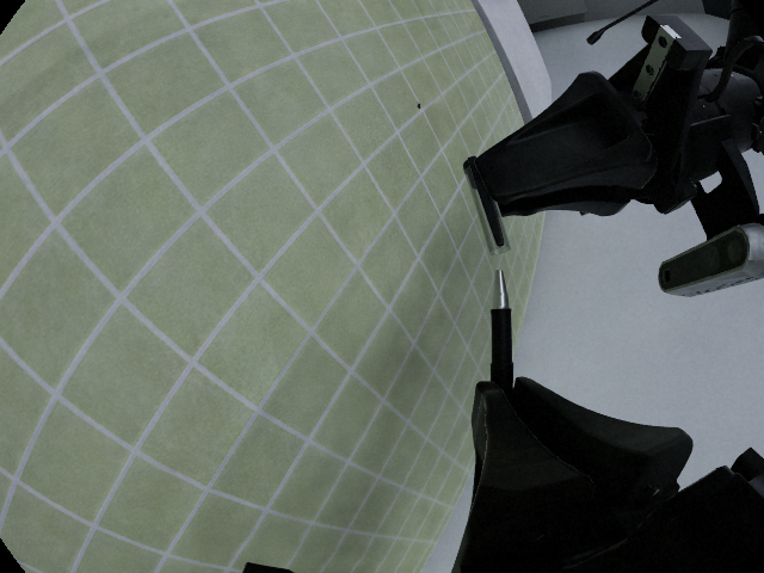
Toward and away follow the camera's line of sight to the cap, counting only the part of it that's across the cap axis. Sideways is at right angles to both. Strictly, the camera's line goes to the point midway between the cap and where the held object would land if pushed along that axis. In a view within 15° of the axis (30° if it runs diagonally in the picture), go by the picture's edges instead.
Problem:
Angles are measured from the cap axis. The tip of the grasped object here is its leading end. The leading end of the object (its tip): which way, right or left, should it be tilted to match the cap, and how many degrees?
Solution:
Left, 11°
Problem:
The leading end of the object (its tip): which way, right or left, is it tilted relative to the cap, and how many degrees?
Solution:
Right, 11°
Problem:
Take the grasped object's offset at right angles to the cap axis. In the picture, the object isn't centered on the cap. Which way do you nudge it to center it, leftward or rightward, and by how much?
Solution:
Rightward, 3 mm
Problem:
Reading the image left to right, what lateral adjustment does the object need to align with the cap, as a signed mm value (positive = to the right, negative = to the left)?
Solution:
+3 mm
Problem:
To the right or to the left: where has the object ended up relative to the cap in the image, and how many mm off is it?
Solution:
To the left, 3 mm
